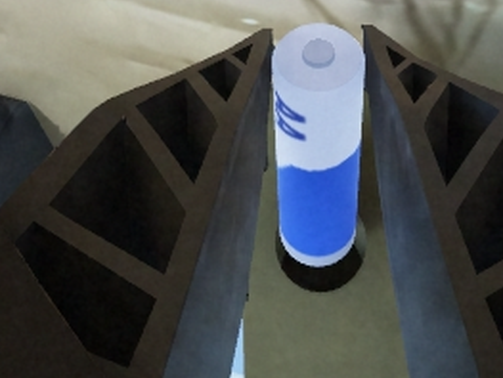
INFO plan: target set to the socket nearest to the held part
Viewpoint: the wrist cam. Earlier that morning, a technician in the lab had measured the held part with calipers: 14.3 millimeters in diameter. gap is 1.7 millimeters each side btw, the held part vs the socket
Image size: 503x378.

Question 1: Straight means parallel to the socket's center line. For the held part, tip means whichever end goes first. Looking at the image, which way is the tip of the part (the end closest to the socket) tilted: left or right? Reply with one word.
left
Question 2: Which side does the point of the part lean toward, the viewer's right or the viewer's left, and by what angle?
The viewer's left, 2°
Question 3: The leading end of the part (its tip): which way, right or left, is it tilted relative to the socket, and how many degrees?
Left, 2°
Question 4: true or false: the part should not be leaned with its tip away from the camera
false
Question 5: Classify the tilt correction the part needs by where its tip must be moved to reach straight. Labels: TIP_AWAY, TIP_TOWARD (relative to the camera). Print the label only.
TIP_AWAY
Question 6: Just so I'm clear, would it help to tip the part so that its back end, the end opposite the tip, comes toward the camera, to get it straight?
Yes
